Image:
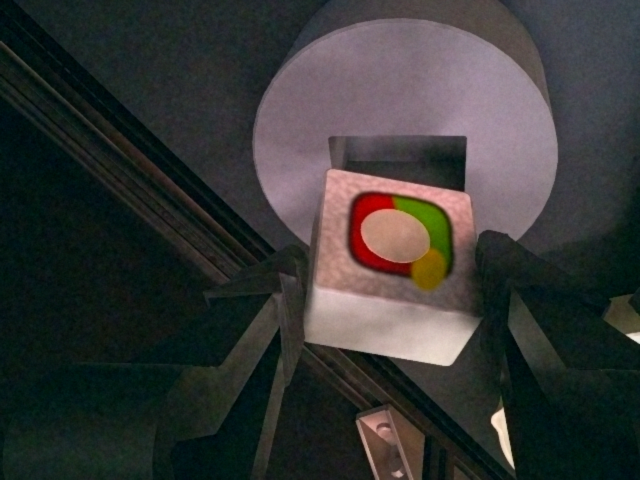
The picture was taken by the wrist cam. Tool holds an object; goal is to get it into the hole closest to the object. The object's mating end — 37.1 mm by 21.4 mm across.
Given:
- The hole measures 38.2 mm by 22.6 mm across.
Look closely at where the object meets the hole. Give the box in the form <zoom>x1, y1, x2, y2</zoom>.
<zoom>210, 30, 590, 410</zoom>
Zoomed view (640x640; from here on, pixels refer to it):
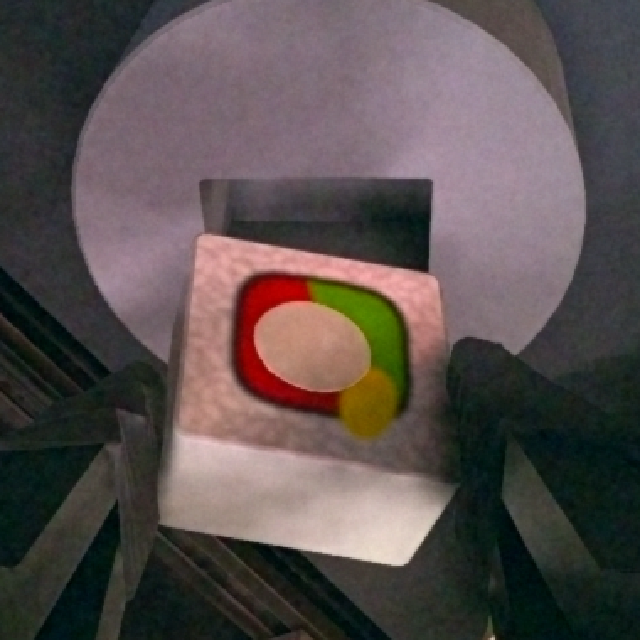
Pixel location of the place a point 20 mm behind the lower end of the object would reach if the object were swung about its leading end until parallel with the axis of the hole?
(285, 384)
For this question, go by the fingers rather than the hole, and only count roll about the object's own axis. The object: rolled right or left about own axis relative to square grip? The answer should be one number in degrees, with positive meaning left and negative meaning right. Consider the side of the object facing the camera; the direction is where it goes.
-14
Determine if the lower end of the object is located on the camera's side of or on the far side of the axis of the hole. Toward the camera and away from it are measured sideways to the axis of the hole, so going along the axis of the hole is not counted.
Camera's side
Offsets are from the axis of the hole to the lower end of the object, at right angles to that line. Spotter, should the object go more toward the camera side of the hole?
No
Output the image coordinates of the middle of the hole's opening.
(314, 235)
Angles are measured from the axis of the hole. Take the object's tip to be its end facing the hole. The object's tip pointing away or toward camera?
toward
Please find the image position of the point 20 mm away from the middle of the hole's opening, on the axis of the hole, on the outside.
(301, 306)
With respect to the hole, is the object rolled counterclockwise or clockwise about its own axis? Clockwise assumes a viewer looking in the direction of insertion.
Clockwise
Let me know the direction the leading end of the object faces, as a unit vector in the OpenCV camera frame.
[0.09, -0.75, 0.65]
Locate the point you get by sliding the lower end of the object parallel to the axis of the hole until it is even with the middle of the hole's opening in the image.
(315, 224)
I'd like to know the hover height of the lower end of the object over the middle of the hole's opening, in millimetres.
21.1
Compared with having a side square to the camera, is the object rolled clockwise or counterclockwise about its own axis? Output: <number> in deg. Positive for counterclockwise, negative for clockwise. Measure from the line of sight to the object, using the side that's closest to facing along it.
-13
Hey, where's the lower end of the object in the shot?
(301, 298)
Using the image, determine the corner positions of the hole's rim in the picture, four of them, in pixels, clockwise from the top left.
(198, 177), (432, 177), (427, 291), (211, 286)
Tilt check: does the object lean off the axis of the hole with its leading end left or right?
Left
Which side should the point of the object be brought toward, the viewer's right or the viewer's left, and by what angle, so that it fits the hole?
The viewer's right, 6°
